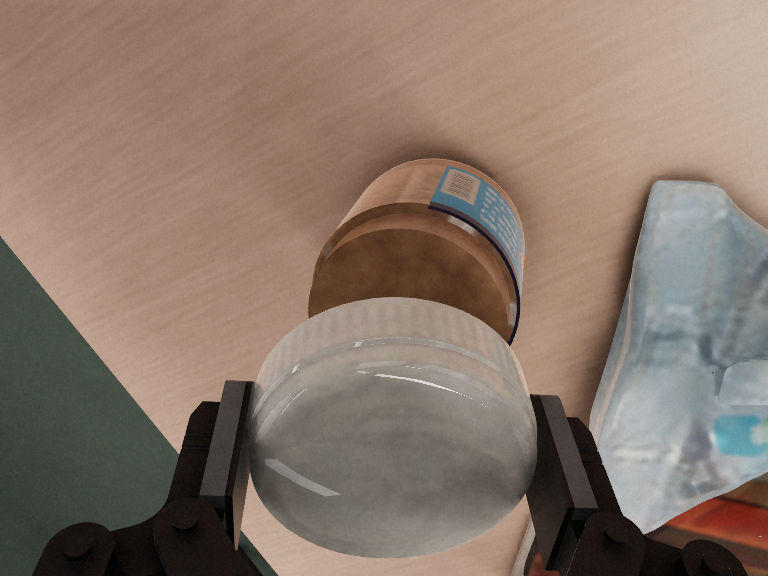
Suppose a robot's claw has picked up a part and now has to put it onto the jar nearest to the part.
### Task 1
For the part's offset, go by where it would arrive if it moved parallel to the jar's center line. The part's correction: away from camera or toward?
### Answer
Toward the camera.
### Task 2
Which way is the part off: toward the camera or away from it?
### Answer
Away from the camera, 2.4 mm.
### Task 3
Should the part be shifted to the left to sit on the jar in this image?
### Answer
Yes
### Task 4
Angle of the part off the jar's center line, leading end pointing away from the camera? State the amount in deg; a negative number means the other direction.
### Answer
-5
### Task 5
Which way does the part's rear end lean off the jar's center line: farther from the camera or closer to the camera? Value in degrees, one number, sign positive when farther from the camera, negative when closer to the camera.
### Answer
5
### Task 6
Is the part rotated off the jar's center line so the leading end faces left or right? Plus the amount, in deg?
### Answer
16° left
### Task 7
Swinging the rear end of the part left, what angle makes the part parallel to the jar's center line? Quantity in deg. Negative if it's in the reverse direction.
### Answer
16
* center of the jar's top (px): [405, 323]
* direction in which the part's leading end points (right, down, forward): [-0.03, -0.58, 0.82]
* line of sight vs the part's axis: 45°
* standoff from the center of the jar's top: 37.6 mm
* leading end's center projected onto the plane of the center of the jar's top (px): [414, 334]
